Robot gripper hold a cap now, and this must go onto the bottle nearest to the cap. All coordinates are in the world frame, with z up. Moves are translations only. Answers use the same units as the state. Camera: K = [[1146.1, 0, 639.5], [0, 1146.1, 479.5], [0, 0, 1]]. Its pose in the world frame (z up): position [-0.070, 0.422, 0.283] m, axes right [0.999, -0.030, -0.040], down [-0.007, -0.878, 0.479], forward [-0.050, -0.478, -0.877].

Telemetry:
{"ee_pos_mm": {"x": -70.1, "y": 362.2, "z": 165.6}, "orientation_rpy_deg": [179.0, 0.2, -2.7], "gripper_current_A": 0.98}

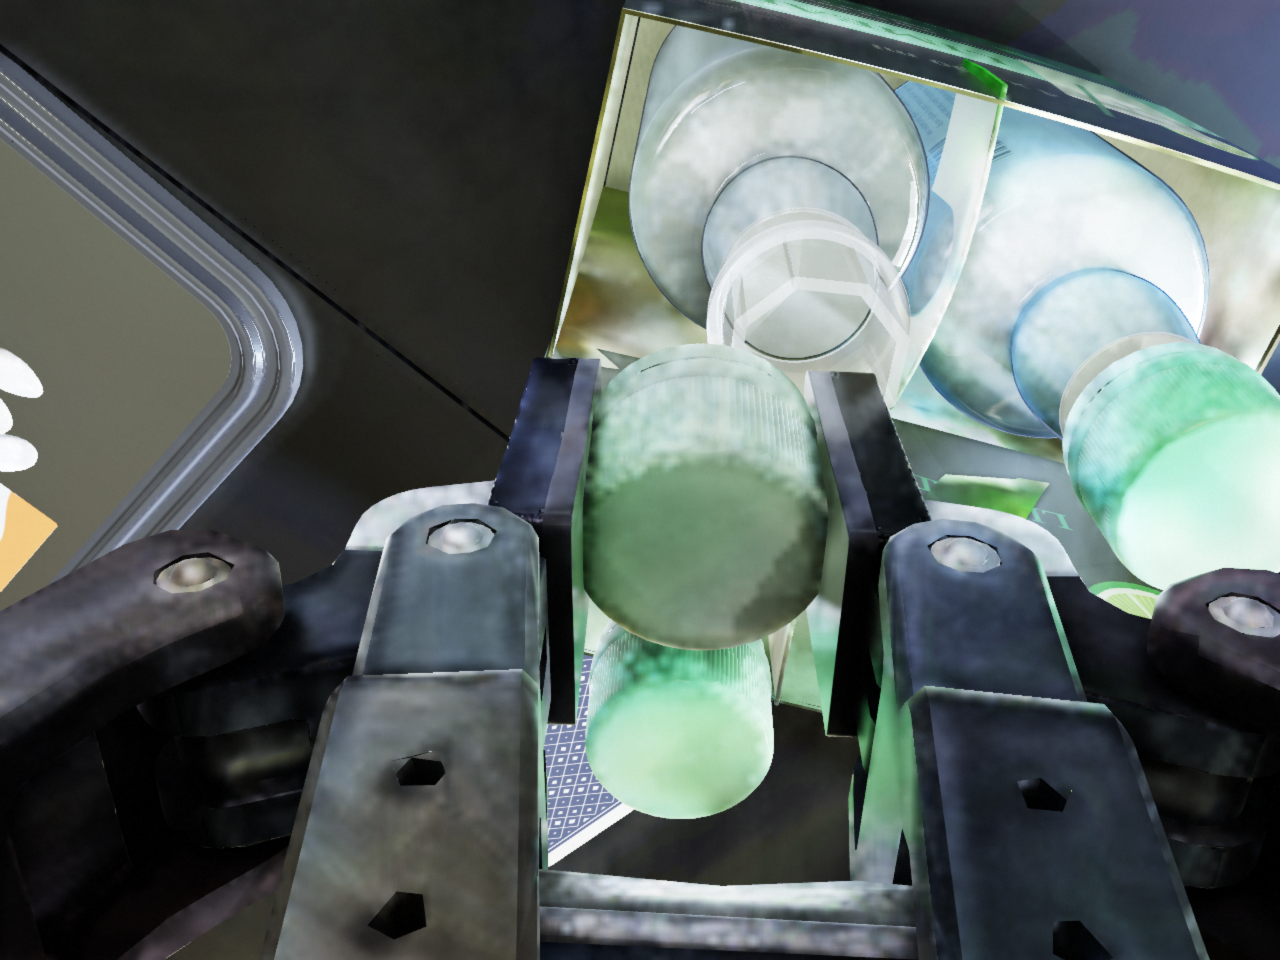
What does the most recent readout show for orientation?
[179.0, 0.2, -2.7]

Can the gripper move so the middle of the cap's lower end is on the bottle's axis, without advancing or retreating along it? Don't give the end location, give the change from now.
{"x": 12.9, "y": 6.5, "z": 0.0}

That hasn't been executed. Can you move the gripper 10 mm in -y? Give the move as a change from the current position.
{"x": 0.0, "y": -10.0, "z": 0.0}
